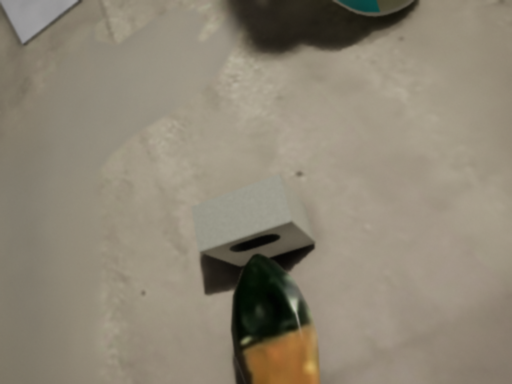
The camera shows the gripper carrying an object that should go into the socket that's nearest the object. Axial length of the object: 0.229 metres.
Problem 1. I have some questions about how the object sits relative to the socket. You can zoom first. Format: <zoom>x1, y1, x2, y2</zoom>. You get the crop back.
<zoom>170, 194, 360, 384</zoom>
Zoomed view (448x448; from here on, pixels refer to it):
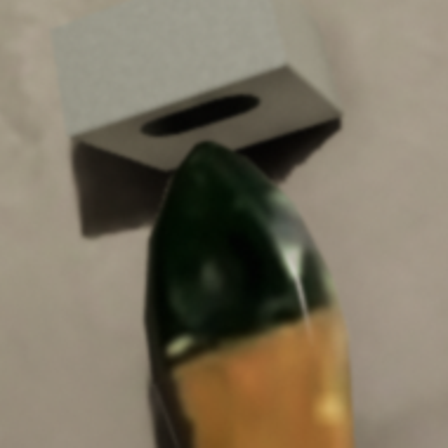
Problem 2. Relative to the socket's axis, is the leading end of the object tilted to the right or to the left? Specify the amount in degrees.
0°
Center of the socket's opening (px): (200, 116)
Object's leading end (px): (204, 144)
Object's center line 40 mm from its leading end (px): (248, 355)
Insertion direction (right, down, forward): [-0.21, -0.89, 0.41]
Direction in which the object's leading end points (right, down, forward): [-0.20, -0.89, 0.42]
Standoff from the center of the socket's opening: 7 mm
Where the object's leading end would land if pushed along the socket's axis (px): (197, 113)
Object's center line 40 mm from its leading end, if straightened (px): (250, 355)
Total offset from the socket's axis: 3 mm
